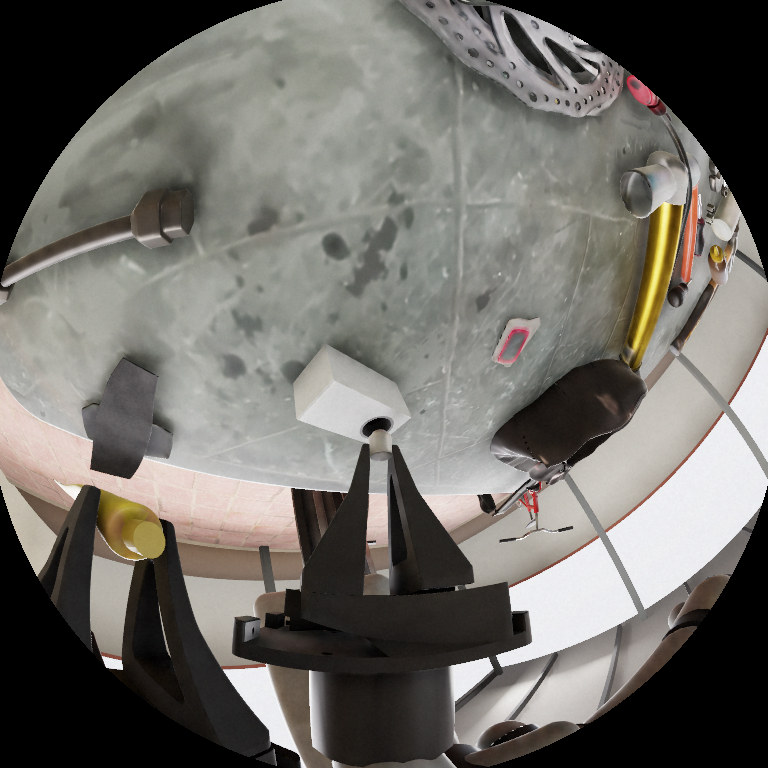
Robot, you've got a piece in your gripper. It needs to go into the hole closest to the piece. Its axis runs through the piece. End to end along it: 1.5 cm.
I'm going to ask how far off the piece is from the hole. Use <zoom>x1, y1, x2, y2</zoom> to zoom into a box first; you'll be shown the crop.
<zoom>320, 390, 420, 490</zoom>
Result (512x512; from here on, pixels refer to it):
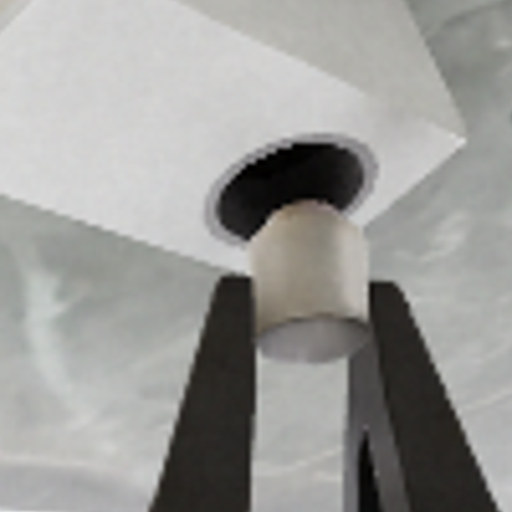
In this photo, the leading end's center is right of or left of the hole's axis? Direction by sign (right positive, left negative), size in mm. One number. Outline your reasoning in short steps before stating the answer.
Leading end at (303, 219), hole at (291, 194)
Gap along the axis ≈ 3.9 mm
Pushed straight in, it lands at (293, 191)
Its miss has a component of 2.9 px right
Scale that way ≈ 9.42 px/mm
Offset = 2.9 / 9.42 = 0.3 mm
=> 0.3
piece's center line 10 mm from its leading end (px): (312, 303)
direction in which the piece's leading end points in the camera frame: [-0.10, -0.74, 0.67]
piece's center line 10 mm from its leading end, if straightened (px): (331, 297)
